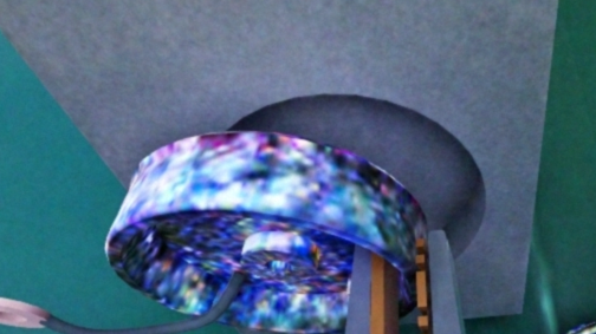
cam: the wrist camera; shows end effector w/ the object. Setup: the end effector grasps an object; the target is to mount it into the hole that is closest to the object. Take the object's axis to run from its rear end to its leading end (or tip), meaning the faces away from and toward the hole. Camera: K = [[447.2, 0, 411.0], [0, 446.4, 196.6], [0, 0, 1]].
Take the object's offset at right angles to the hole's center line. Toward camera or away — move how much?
1.4 mm away from the camera.
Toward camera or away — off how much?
1.4 mm toward the camera.
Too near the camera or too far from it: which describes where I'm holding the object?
Too near the camera.
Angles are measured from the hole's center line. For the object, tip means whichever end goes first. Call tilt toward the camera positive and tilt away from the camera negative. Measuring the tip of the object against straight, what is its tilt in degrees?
+11°
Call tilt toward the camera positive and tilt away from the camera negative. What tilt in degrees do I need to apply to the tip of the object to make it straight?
-11°
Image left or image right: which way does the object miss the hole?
Image left
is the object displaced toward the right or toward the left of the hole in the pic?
toward the left
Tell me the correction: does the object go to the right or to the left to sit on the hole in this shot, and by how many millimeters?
To the right, 15.6 millimeters
